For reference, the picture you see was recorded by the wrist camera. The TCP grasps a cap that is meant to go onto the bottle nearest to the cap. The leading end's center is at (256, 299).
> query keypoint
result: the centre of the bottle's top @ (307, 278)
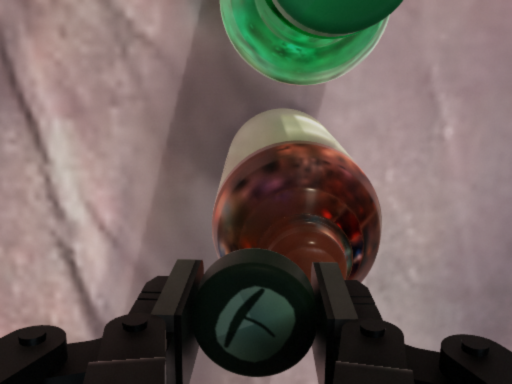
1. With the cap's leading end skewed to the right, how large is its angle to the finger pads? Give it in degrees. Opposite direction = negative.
-0.5
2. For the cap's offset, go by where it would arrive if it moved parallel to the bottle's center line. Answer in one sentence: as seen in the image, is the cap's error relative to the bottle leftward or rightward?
Its error is leftward.
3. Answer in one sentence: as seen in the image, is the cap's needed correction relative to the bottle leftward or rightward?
Its needed correction is rightward.
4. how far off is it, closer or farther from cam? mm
closer, 5.4 mm
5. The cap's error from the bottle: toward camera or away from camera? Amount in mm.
Toward camera, 5.4 mm.
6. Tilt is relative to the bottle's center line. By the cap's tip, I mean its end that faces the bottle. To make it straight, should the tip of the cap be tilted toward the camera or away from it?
The tip should be tilted 3.6° toward the camera.
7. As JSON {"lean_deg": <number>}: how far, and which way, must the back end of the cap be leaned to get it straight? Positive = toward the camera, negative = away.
{"lean_deg": -3.6}
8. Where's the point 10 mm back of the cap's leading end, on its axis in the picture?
(256, 315)
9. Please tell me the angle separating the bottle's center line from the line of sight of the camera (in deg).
24.5
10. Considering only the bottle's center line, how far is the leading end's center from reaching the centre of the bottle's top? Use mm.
22.9 mm
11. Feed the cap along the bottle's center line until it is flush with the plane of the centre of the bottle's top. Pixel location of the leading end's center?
(257, 266)
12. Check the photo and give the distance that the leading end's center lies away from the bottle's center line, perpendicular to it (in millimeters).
15.9
